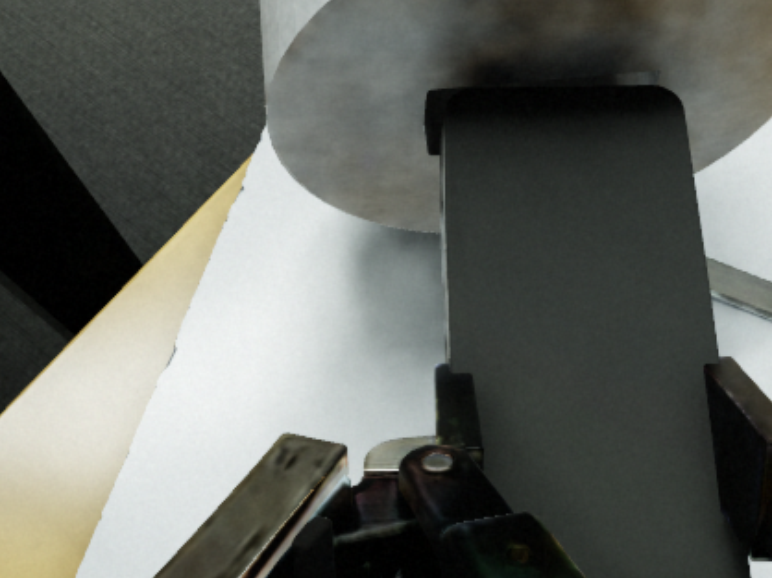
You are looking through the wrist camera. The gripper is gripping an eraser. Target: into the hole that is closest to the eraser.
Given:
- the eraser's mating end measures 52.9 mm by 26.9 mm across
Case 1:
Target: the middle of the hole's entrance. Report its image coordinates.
(536, 115)
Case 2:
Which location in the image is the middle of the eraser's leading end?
(553, 117)
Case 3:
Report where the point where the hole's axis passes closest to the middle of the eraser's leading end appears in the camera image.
(539, 132)
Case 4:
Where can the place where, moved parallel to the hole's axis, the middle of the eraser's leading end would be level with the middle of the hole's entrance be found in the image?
(549, 99)
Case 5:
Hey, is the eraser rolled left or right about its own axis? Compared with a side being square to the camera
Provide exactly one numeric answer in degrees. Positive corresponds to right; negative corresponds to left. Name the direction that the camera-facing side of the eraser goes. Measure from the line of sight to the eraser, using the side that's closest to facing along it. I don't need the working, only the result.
11
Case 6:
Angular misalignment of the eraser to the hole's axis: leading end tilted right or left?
Right
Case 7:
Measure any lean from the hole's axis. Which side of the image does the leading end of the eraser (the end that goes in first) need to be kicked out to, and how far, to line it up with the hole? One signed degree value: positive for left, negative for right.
5°
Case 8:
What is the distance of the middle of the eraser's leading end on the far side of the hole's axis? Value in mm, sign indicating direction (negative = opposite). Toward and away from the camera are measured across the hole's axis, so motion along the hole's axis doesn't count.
-5
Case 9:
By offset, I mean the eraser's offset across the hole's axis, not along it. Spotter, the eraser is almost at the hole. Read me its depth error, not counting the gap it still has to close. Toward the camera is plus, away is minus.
+5 mm
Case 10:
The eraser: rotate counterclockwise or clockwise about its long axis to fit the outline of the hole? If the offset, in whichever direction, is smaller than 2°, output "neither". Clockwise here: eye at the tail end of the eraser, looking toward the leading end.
neither
